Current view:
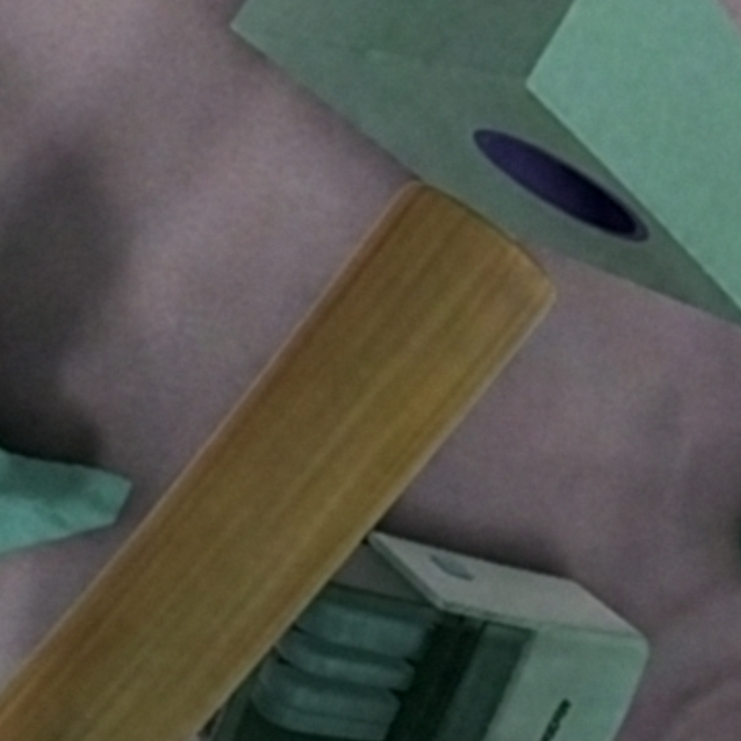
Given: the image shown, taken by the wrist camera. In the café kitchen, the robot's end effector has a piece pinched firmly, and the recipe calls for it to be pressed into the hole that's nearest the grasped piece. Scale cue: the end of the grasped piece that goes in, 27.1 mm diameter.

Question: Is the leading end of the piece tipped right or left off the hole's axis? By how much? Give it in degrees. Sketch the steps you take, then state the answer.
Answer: Leading end at (486, 234)
50 mm back along its center line: (269, 508)
If it were straight, that would be at (297, 528)
The difference has a component of 34.4 px left
At about 6.99 px/mm, that's 34.4 / 6.99 = 4.9 mm
Its rear end leans asin(4.9 / 50) = 6° that way, so its leading end points right
So: Right, 6°
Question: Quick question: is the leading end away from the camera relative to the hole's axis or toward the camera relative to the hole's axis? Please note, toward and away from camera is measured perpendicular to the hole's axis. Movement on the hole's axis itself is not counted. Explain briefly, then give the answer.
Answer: Leading end at (486, 234), hole at (560, 187)
Gap along the axis ≈ 14.7 mm
Pushed straight in, it lands at (538, 148)
Its miss has a component of 21.5 px toward the camera
Scale that way ≈ 1.52 px/mm
Offset = 21.5 / 1.52 = 14.1 mm
So: Toward
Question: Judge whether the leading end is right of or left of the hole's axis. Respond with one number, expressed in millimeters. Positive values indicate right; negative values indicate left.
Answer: -5.9
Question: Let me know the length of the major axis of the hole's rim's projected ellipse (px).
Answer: 176 px
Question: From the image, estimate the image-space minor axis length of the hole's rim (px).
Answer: 39 px
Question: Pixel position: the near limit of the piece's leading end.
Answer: (492, 220)
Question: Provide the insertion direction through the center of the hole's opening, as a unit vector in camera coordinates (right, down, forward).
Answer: [0.54, -0.84, 0.09]
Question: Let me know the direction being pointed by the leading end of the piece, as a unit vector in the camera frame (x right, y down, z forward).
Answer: [0.62, -0.78, 0.07]
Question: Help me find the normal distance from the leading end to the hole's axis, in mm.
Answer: 15.4 mm
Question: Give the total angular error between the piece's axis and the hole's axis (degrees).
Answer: 6°
